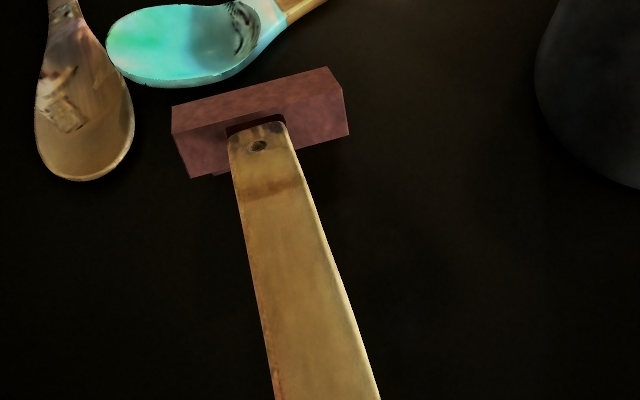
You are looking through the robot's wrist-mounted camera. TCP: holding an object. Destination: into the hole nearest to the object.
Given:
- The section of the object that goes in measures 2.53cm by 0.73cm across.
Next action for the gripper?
Roll the object 2.6 degrees clockwise, as seen from its tail end. Then push it straight in.
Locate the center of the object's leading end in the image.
(256, 131)
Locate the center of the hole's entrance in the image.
(255, 129)
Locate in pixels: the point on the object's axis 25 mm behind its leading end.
(264, 163)
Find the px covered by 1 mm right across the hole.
2.4
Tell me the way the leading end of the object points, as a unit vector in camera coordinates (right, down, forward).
[-0.22, -0.59, 0.78]
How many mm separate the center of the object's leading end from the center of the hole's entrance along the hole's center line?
2.9 mm
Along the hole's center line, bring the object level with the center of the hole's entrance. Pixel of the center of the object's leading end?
(255, 128)
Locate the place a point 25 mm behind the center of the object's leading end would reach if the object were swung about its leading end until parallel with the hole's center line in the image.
(264, 161)
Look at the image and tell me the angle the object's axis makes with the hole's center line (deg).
1.9
